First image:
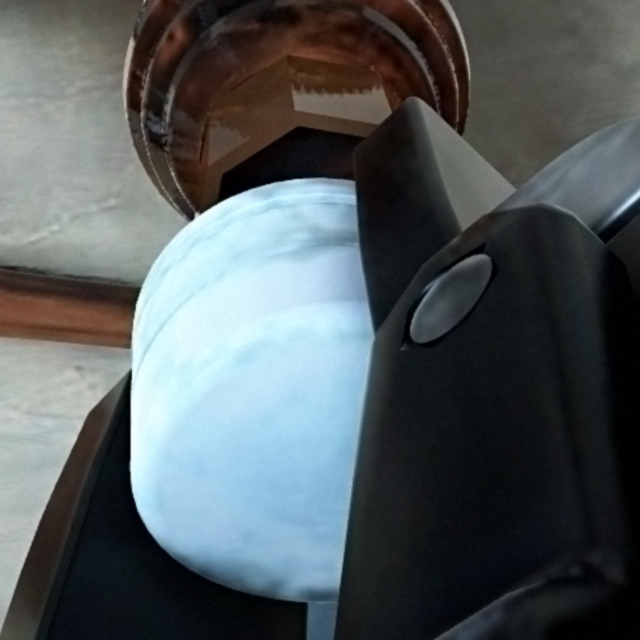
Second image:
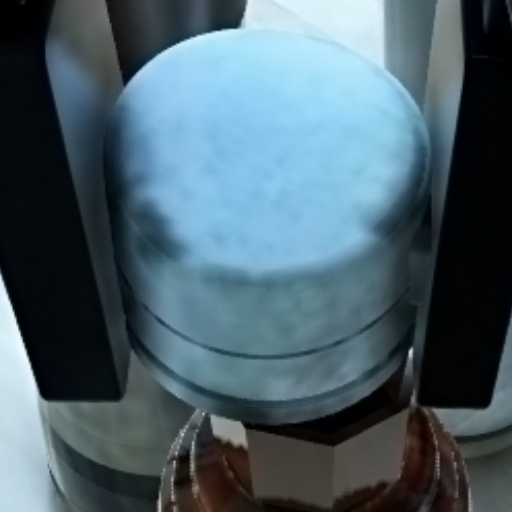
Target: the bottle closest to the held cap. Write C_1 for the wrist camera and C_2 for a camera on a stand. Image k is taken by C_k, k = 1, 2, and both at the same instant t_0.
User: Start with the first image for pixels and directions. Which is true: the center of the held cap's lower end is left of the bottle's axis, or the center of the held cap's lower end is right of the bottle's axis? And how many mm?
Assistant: Left, 2 mm
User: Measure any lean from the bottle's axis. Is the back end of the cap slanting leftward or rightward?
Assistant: It slants rightward.
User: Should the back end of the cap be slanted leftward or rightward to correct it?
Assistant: It should be slanted leftward.
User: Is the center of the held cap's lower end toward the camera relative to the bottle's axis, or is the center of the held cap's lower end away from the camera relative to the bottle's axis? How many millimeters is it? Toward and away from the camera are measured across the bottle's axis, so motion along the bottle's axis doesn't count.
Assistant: Away, 3 mm
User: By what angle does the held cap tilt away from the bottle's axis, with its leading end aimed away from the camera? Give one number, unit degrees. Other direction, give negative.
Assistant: -1
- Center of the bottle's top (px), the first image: (320, 231)
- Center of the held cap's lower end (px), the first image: (309, 328)
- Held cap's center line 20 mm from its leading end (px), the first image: (339, 487)
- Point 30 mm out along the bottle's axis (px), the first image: (352, 431)
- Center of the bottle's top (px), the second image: (315, 349)
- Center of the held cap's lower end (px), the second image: (274, 294)
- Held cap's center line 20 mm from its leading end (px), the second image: (267, 148)
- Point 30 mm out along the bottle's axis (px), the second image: (312, 140)
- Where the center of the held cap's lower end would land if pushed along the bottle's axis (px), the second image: (278, 358)
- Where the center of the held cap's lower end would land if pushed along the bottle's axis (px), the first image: (301, 266)
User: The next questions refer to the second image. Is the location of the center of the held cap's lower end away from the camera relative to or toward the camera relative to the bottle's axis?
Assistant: Toward
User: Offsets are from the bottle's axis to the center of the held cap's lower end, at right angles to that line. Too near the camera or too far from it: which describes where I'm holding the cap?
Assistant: Too near the camera.
